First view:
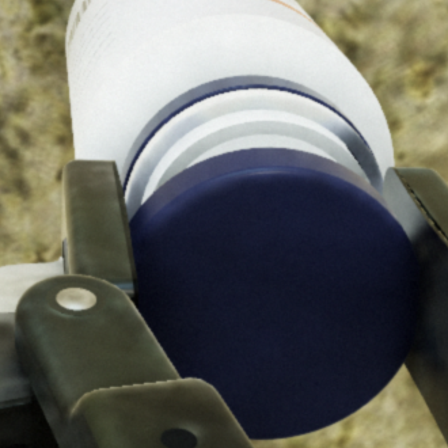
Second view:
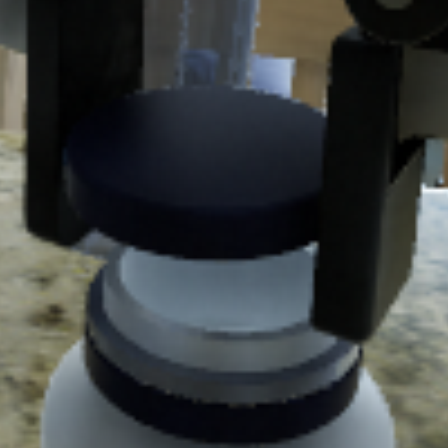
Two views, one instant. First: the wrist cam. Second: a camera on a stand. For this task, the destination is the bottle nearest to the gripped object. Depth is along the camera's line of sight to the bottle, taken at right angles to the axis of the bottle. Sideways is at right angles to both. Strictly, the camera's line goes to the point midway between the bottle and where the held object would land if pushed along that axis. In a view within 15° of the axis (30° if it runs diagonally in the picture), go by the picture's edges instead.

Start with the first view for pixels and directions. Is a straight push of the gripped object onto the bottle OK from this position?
Not yet. Tilt the gripped object's rear end 4° nearer to the camera, pivoting on its leading end. Shift the gripped object 3 mm to the right. Then slide it straight on.
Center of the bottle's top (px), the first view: (261, 233)
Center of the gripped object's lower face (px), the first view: (260, 283)
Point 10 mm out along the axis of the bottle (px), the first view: (275, 265)
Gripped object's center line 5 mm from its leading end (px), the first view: (267, 304)
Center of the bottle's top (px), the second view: (224, 271)
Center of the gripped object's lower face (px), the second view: (209, 182)
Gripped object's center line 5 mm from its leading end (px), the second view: (209, 148)
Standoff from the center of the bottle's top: 13 mm
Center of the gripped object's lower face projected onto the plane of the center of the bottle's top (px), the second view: (204, 269)
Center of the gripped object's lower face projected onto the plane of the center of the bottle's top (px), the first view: (243, 240)
